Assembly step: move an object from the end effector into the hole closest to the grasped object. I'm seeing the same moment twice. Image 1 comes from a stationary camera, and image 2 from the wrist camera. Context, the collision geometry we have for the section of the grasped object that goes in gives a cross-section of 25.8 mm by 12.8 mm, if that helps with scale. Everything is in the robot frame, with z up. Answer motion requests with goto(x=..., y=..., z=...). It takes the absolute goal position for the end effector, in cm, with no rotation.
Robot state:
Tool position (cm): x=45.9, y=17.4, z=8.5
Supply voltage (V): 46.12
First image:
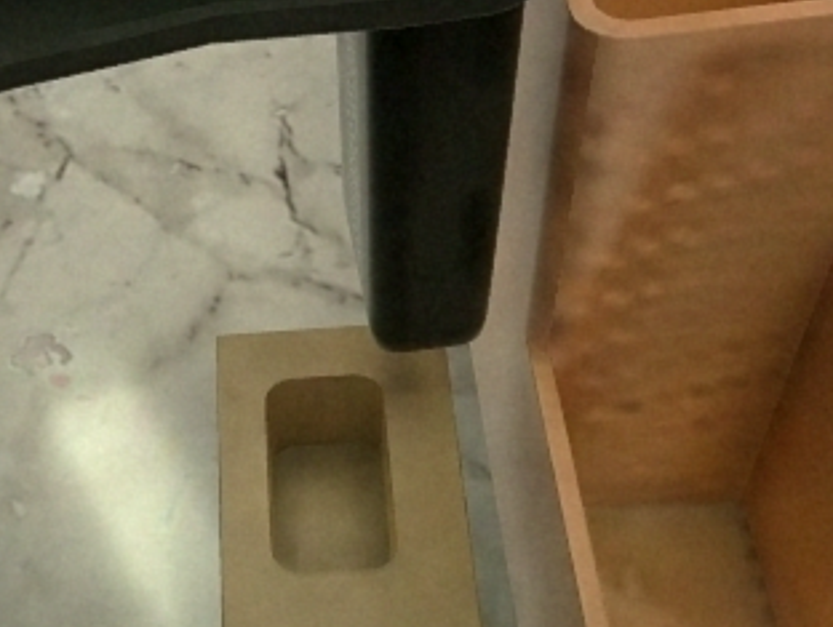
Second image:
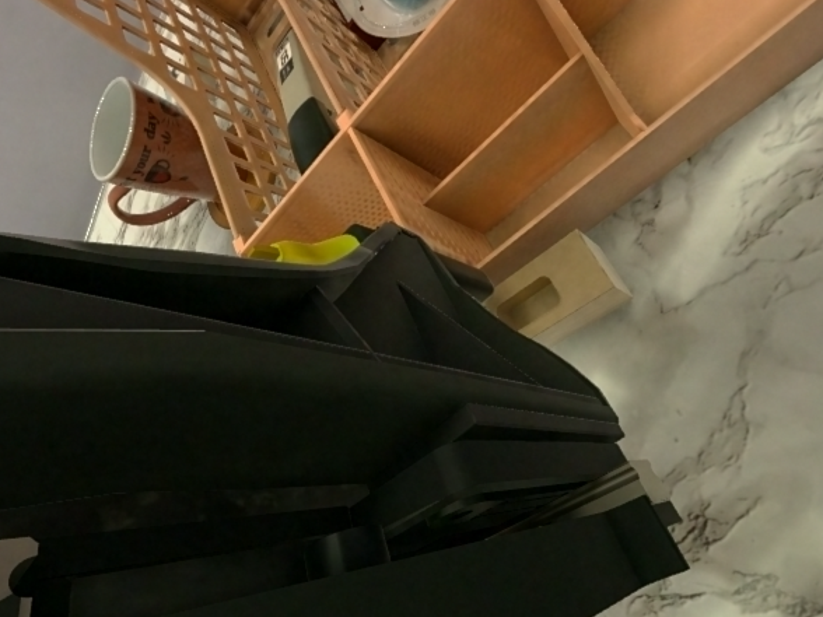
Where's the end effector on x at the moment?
45.9 cm

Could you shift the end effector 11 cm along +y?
goto(x=45.9, y=28.4, z=8.5)
